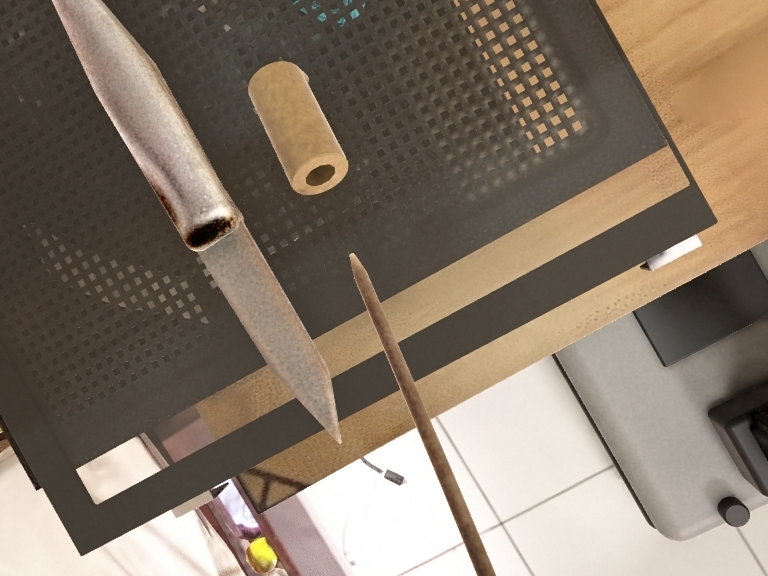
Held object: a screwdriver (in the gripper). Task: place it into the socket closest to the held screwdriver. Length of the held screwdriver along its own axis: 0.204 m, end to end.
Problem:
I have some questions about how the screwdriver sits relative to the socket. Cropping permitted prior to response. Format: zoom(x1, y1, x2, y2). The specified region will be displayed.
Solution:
zoom(230, 120, 430, 320)
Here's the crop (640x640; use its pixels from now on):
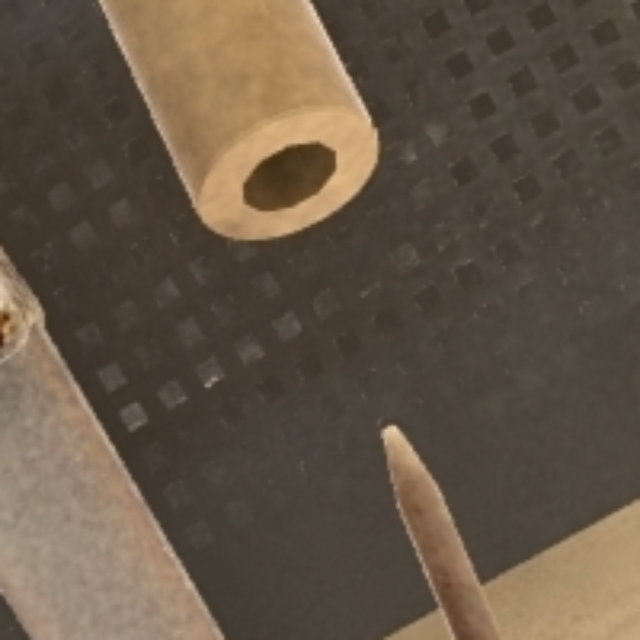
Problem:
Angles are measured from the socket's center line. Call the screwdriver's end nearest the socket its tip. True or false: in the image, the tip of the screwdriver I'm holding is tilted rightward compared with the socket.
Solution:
True
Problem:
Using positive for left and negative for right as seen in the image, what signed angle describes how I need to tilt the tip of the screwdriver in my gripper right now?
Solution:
3°
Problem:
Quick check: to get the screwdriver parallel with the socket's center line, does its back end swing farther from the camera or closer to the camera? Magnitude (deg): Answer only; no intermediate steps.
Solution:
9° farther
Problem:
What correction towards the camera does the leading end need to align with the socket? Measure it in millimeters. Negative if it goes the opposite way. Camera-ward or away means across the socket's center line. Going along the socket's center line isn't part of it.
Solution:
7.6
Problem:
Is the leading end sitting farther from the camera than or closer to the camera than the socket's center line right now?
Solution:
Farther
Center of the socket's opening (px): [289, 177]
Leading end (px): [390, 431]
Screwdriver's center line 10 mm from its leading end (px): [424, 512]
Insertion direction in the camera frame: [-0.41, -0.83, 0.37]
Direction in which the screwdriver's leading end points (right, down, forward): [-0.34, -0.79, 0.51]
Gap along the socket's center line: 25.6 mm
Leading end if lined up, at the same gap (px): [393, 389]
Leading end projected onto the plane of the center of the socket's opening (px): [289, 224]
